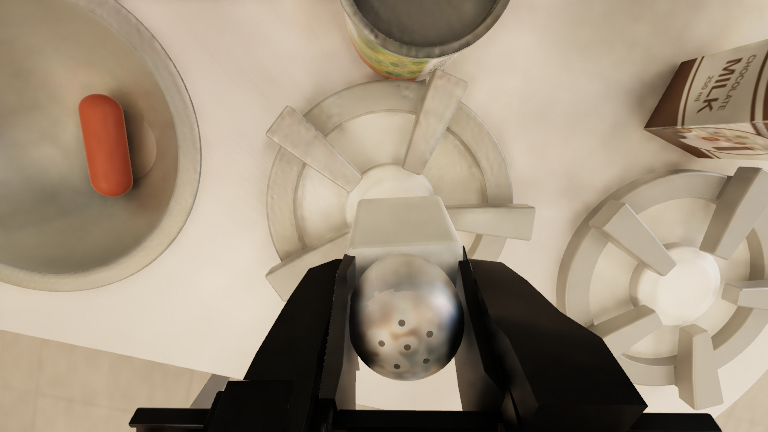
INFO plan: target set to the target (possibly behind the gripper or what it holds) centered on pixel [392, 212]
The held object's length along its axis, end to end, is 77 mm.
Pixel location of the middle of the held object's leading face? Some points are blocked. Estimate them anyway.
(400, 237)
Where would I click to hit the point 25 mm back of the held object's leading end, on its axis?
(402, 258)
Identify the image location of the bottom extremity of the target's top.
(391, 245)
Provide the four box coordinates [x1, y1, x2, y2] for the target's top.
[357, 178, 426, 245]
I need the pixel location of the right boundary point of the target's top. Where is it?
(426, 212)
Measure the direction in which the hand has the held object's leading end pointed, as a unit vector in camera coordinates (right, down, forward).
[0.02, -0.22, 0.97]
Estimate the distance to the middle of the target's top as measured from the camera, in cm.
17.9 cm
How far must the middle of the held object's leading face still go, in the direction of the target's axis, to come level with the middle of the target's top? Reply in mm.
Can't tell exactly from nearly end-on: probably 23 to 42 mm. A side view would settle it.
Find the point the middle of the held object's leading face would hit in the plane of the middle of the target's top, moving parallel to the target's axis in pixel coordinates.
(394, 218)
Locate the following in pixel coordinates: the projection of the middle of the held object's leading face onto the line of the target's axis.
(398, 230)
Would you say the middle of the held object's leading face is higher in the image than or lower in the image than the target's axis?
lower
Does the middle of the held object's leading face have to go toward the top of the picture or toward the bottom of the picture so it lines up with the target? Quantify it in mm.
3.1 mm up
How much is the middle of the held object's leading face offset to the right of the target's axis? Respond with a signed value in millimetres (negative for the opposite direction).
1.1
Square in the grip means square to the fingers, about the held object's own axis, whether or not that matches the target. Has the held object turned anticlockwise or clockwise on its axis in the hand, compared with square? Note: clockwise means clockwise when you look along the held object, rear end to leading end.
anticlockwise
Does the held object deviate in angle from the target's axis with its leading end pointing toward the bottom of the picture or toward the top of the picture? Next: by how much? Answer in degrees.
2° up
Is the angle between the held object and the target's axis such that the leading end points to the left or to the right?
right
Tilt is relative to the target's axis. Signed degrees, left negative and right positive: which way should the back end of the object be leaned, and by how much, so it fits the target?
+4°
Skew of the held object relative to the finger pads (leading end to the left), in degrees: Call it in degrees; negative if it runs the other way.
1
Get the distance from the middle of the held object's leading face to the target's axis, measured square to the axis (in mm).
3.3
